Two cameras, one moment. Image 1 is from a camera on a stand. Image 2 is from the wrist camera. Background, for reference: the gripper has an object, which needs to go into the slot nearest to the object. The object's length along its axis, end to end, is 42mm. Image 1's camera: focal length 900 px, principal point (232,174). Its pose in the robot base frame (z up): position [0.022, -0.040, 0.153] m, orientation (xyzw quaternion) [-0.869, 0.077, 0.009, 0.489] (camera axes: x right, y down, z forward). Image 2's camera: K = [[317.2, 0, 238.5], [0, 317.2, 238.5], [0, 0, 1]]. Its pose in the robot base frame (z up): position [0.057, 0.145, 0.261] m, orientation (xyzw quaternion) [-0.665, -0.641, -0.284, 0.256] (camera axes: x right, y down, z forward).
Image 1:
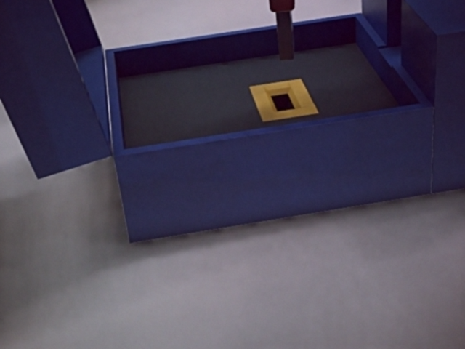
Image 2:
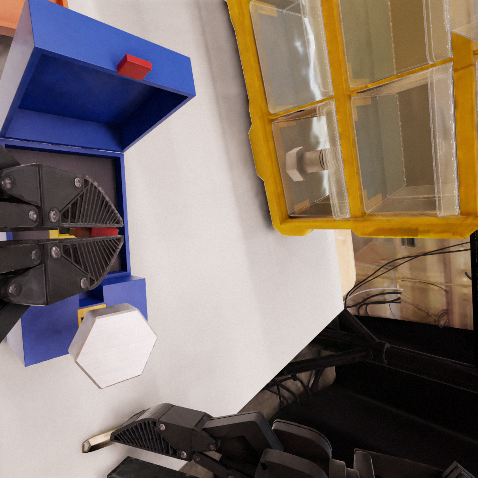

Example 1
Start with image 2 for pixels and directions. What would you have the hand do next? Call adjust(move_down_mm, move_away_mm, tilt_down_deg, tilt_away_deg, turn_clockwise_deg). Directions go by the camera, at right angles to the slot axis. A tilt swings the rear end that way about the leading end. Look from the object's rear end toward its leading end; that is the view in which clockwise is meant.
adjust(-2.4, -0.3, 1, -1, -13)
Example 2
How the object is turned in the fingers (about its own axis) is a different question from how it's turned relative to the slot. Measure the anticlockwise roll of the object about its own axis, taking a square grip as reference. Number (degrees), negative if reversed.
-12
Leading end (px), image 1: (287,52)
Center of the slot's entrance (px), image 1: (282,99)
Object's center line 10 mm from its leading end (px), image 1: (284,23)
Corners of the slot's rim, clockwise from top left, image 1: (266,91), (289,87), (299,107), (275,111)
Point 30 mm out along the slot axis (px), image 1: (276,11)
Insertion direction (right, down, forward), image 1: [0.09, 0.85, 0.52]
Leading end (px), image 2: (78,233)
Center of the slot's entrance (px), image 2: (69,229)
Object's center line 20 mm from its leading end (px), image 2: (90,232)
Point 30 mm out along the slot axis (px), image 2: (85,229)
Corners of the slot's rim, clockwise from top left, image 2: (57,224), (80,223), (81,234), (58,235)
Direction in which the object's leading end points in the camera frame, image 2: [-0.72, -0.01, 0.70]
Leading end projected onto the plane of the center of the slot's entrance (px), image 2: (70,232)
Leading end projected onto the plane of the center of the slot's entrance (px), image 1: (290,97)
